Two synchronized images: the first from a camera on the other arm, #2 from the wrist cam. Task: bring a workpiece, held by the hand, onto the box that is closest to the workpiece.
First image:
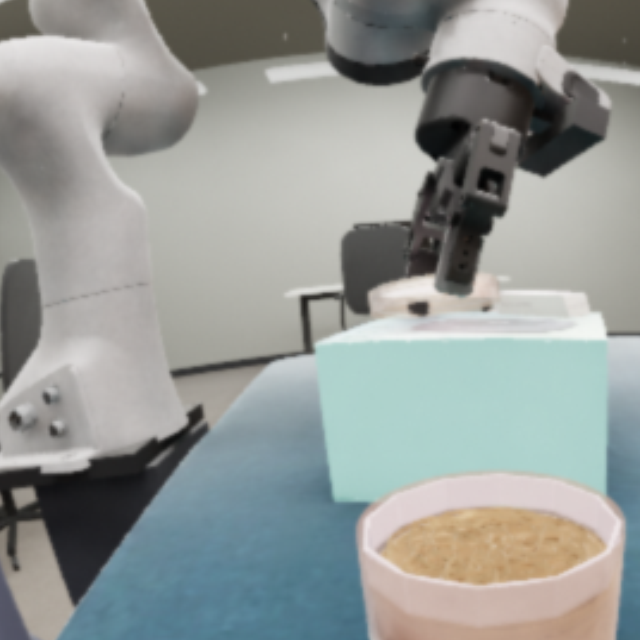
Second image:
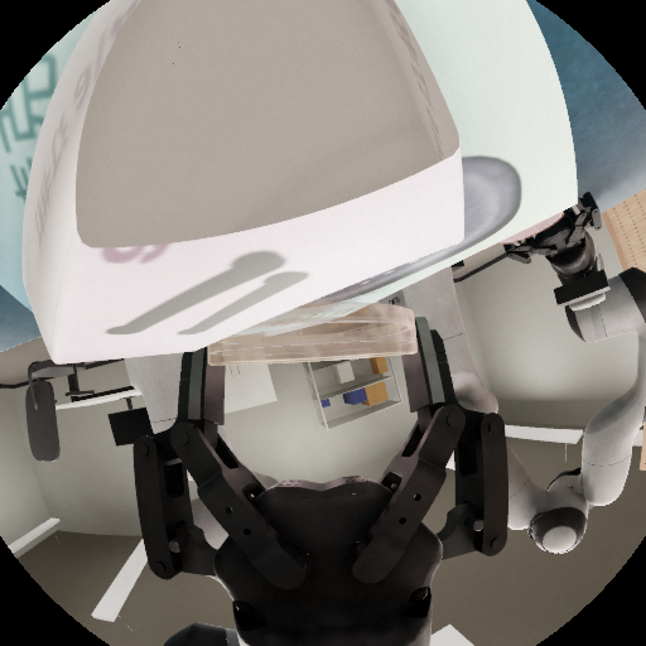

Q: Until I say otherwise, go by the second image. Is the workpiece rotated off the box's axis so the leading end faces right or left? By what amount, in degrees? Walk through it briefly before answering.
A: Leading end at x=310, y=324
10 mm back along its center line: x=312, y=349
If it were straight, that would be at x=317, y=348
The difference has a component of 5.0 px left
At about 2.45 px/mm, that's 5.0 / 2.45 = 2.0 mm
Its back end leans asin(2.0 / 10) = 12° that way, so its leading end points right
Answer: 12 degrees right
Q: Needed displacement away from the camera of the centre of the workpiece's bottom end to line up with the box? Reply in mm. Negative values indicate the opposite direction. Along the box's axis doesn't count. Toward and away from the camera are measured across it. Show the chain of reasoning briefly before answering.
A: The second image: leading end at x=310, y=324, box at x=303, y=278
The first image: leading end at x=435, y=308, box at x=479, y=320
Let g be the gap along the axis, d the offset away from the second image's camera, and s the offset to the right in the second image
s ≈ -1.5 mm
In the second image it looks 19.0 mm out along the axis: 0.95 g + 0.31 d = 19.0
In the first image it looks -27.6 mm across the axis (right is positive): -0.92 d + 0.39 s = -27.6
Solving: g = 10.4 mm, d = 29.4 mm
Answer: -29.4
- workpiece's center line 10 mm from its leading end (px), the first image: x=434, y=293
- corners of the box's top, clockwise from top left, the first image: x=313, y=342, x=398, y=313, x=600, y=311, x=608, y=337
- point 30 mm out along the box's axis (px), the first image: x=478, y=276
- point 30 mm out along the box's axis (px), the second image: x=328, y=373
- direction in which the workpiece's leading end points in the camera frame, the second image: [-0.06, -0.99, 0.14]
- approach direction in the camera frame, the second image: [-0.27, -0.95, 0.14]
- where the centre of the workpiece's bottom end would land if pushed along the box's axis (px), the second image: x=304, y=301
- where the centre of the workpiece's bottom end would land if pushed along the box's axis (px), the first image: x=436, y=323
